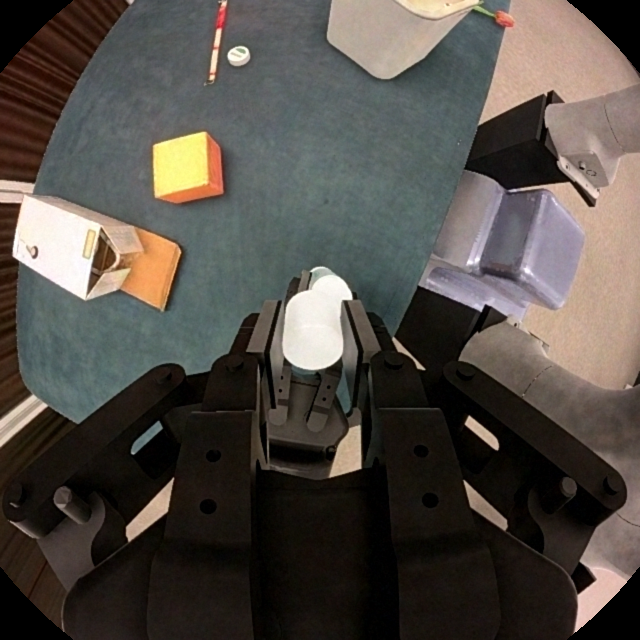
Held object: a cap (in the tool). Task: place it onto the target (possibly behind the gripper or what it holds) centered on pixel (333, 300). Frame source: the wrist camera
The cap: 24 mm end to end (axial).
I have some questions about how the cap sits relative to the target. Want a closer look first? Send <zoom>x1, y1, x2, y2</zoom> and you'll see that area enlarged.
<zoom>230, 230, 360, 360</zoom>
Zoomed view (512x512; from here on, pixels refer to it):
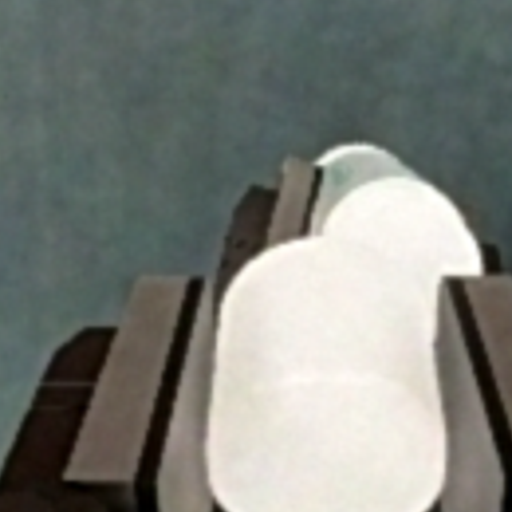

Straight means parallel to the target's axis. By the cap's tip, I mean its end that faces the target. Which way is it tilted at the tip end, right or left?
right

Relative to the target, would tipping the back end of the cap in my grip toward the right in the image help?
Yes

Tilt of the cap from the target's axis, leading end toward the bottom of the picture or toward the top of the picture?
up

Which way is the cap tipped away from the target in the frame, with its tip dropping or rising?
rising

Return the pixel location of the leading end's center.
(324, 325)

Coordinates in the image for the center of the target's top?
(409, 275)

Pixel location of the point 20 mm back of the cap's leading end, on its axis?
(326, 443)

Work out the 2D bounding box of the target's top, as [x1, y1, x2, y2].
[334, 202, 481, 346]

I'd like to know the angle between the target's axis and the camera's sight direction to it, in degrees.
14°

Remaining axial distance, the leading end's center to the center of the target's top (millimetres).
Can't tell exactly when looking along the axis: roughly 14 to 30 mm. A look from the side would help.

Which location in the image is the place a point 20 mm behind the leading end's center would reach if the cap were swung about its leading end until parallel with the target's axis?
(336, 378)
